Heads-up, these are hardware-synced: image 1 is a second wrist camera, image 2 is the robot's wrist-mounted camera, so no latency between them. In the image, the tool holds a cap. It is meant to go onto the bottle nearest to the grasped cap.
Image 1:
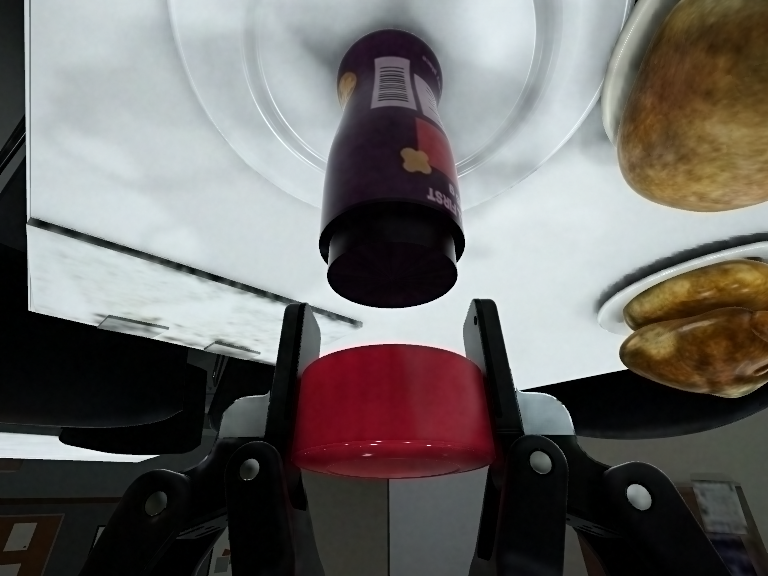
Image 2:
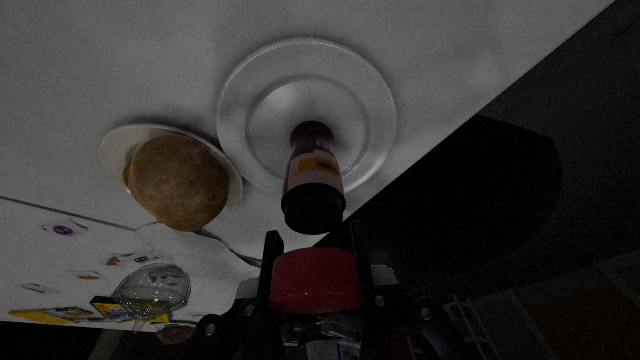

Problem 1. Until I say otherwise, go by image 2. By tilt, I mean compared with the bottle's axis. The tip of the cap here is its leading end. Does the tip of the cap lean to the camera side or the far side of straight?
It leans to the camera side, by 5°.
